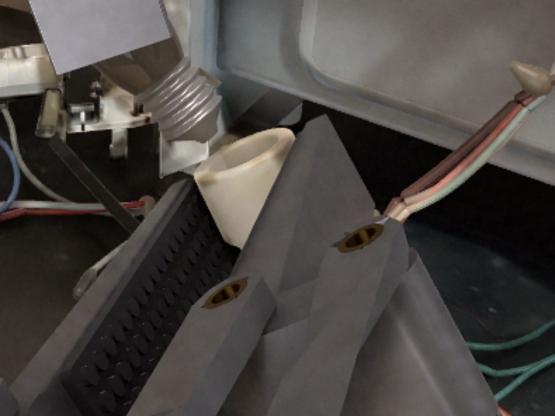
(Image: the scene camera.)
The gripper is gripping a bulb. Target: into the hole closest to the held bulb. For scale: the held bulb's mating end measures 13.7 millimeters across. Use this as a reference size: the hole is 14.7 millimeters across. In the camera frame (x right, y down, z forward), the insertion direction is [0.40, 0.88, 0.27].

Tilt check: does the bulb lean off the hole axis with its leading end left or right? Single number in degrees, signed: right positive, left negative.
14
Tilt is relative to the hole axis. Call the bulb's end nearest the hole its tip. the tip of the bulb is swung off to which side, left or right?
right
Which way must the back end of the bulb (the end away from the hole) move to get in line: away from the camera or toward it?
Toward it
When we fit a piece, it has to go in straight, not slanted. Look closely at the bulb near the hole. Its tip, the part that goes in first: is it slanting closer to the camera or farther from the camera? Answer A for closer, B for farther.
A
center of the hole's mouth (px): (242, 152)
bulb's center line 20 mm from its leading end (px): (145, 58)
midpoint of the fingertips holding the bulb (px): (112, 32)
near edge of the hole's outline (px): (246, 161)
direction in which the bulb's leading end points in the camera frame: [0.61, 0.76, 0.22]
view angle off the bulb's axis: 80 degrees
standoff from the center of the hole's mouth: 5.1 mm
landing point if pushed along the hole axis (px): (221, 160)
